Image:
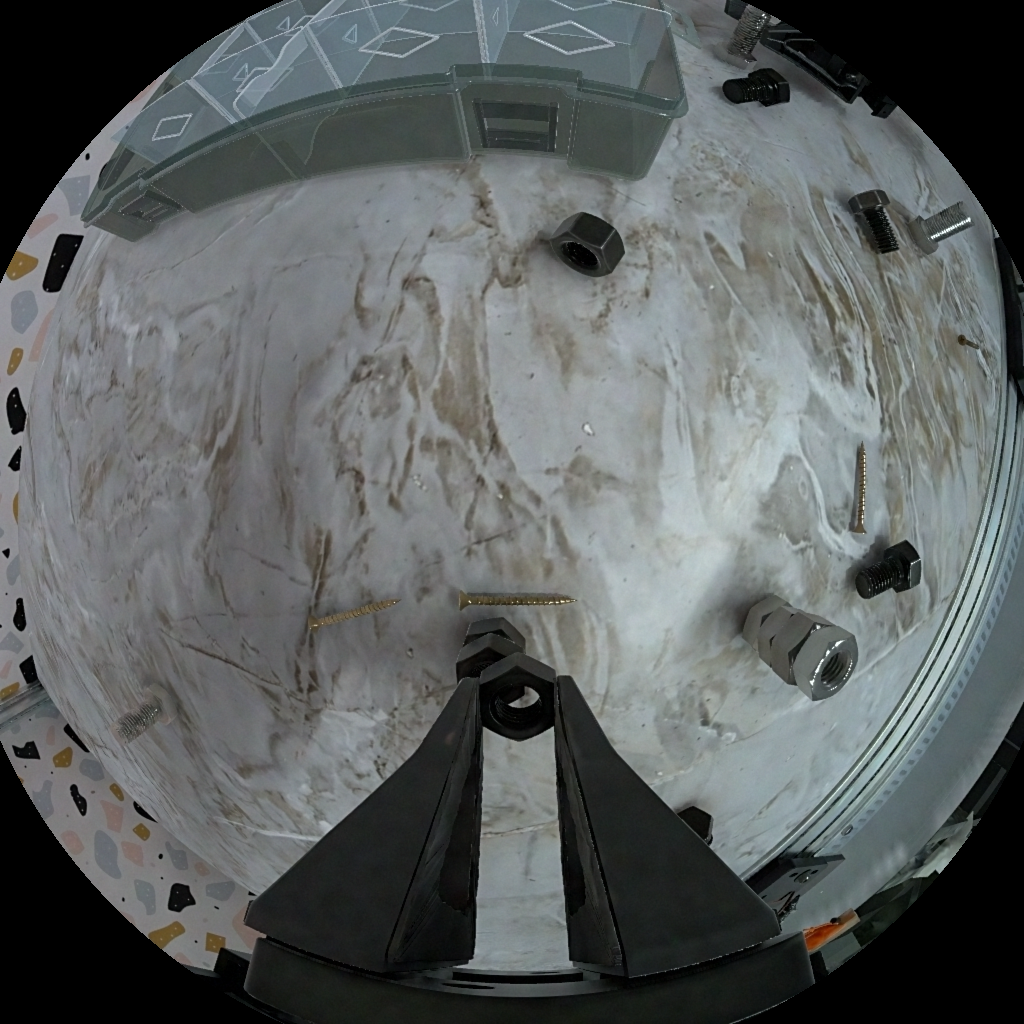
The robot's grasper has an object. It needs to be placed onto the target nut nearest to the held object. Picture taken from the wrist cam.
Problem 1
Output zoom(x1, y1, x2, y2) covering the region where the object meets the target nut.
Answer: zoom(390, 520, 630, 760)
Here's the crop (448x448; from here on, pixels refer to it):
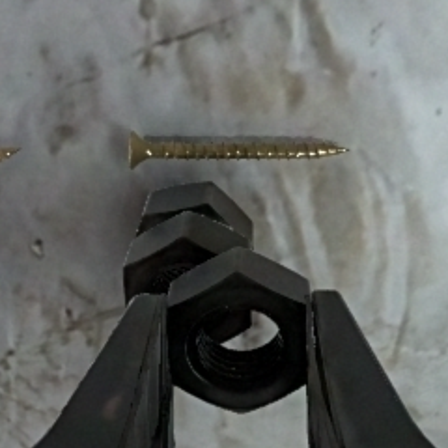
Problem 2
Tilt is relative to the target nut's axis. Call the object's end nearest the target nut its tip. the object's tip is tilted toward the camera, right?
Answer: no
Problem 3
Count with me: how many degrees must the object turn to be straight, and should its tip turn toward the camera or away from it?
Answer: 7 degrees, toward the camera.
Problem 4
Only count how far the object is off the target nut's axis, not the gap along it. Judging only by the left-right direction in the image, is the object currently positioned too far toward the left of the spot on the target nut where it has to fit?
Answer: No
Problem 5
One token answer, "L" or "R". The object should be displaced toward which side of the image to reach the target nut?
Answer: L
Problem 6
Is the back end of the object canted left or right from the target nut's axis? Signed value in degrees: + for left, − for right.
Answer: 1
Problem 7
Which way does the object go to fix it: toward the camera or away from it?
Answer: Away from the camera, 3 mm.
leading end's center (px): [241, 313]
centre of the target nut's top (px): [186, 302]
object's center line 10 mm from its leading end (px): [239, 344]
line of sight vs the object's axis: 27 degrees
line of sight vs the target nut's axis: 33 degrees
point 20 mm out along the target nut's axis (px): [174, 375]
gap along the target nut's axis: 0.006 m
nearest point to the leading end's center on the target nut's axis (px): [183, 321]
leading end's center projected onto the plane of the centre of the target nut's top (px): [241, 294]
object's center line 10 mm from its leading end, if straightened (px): [239, 350]
